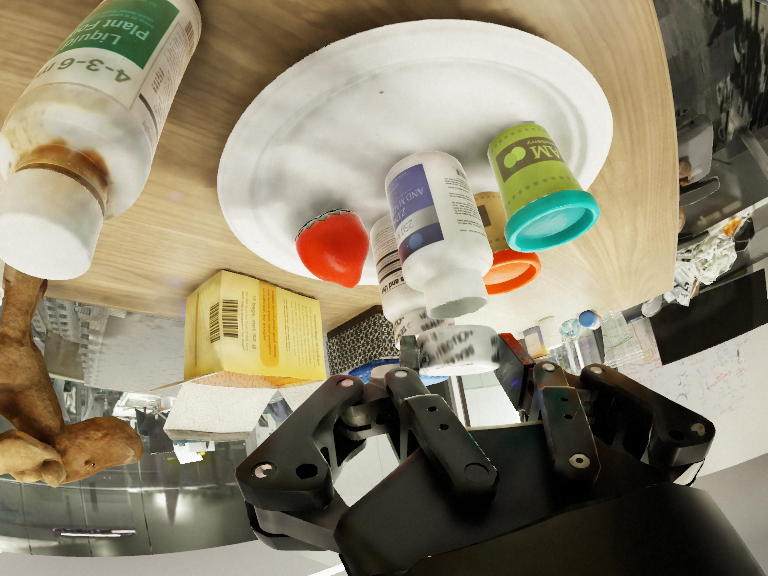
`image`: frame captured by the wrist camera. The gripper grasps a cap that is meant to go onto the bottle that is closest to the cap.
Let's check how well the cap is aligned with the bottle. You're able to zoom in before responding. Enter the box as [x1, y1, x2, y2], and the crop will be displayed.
[380, 270, 510, 400]
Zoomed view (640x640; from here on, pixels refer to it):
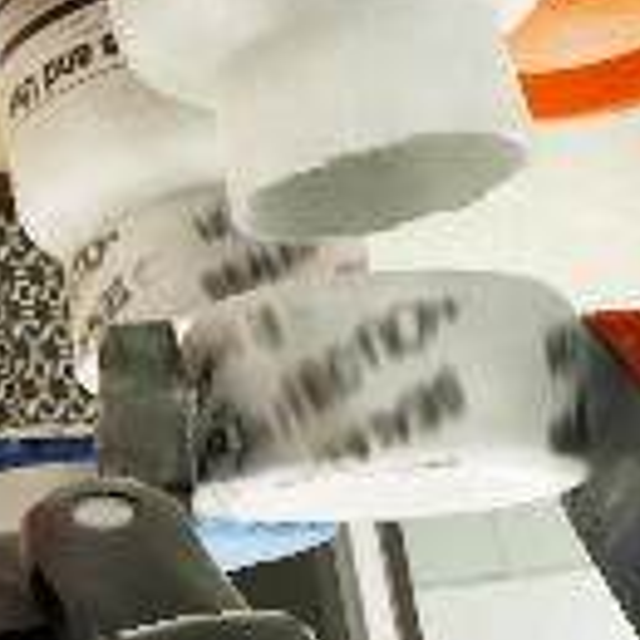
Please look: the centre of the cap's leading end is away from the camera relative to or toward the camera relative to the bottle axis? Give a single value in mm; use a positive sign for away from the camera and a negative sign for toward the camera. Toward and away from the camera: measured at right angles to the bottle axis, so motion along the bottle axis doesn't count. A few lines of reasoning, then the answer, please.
Leading end at x=377, y=315, bottle at x=387, y=190
Gap along the axis ≈ 11.5 mm
Pushed straight on, it lands at x=352, y=203
Its miss has a component of 4.6 px away from the camera
Scale that way ≈ 2.85 px/mm
Offset = 4.6 / 2.85 = 1.6 mm
=> 1.6
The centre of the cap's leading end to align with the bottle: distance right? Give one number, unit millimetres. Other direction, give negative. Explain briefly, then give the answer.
Leading end at x=377, y=315, bottle at x=387, y=190
Gap along the axis ≈ 11.5 mm
Pushed straight on, it lands at x=352, y=203
Its miss has a component of 36.4 px left
Scale that way ≈ 10.21 px/mm
Offset = 36.4 / 10.21 = 3.6 mm
=> 3.6
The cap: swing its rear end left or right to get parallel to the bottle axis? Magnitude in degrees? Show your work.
Leading end at x=377, y=315
10 mm back along its center line: x=384, y=417
If it were straight, that would be at x=399, y=415
The difference has a component of 15.5 px left
At about 10.52 px/mm, that's 15.5 / 10.52 = 1.5 mm
Its rear end leans asin(1.5 / 10) = 9° that way, so its leading end points right
=> right, 9°
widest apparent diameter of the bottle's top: 315 px
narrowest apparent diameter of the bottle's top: 89 px
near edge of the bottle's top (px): x=377, y=142
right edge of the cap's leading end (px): x=573, y=297
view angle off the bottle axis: 74°
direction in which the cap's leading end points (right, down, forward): [-0.01, -0.93, 0.35]
